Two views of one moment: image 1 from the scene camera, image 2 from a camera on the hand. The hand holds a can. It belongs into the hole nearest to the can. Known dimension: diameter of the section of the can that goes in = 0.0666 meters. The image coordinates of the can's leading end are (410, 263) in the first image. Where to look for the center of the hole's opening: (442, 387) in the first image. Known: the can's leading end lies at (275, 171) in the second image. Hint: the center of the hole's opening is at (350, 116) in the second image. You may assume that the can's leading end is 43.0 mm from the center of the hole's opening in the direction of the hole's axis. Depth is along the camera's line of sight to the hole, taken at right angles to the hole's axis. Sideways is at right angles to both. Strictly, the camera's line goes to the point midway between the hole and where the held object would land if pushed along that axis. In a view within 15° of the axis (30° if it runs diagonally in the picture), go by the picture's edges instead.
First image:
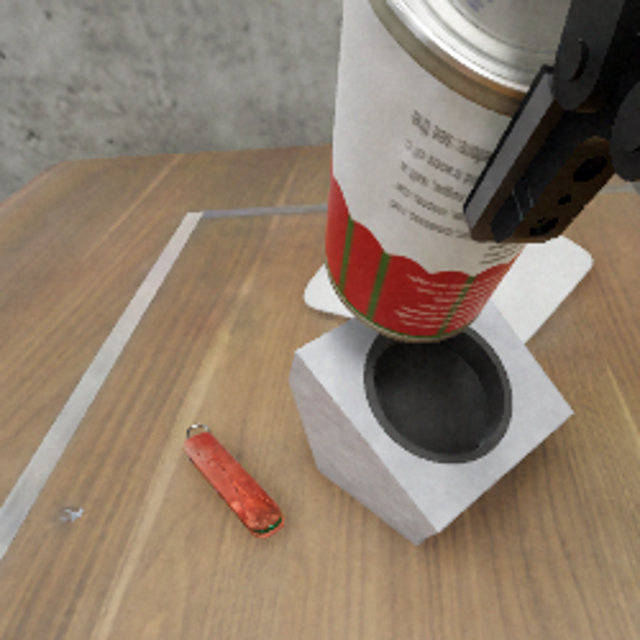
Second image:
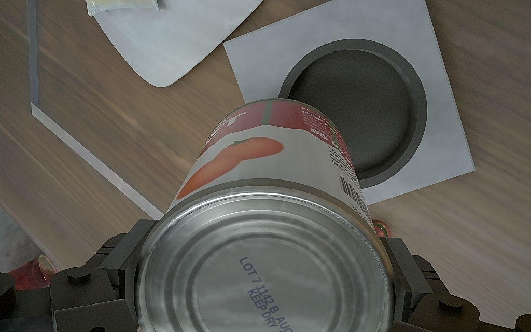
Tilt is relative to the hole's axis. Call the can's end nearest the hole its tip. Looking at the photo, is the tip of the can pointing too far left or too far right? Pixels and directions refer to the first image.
It's pointing too far right.
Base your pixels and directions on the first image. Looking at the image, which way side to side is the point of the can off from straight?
Right
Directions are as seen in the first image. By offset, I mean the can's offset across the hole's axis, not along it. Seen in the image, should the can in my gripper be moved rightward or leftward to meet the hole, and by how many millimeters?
Rightward, 41 mm
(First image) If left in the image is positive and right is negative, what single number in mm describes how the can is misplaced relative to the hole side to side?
+41 mm
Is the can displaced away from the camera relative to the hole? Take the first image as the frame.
Yes
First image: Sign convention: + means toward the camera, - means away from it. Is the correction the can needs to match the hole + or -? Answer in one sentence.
The correction is +.
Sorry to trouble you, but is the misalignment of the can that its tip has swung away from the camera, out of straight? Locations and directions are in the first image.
Yes
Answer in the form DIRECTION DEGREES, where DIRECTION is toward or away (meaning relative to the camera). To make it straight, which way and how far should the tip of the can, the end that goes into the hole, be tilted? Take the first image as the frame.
toward 7
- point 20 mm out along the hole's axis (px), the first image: (460, 368)
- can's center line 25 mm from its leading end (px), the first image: (425, 219)
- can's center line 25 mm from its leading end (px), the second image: (273, 192)
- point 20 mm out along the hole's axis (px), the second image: (354, 120)
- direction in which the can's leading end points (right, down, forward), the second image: [0.05, -0.34, 0.94]
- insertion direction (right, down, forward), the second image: [0.07, -0.20, 0.98]
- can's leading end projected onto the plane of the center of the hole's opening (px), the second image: (280, 153)
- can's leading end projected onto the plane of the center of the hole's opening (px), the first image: (379, 322)
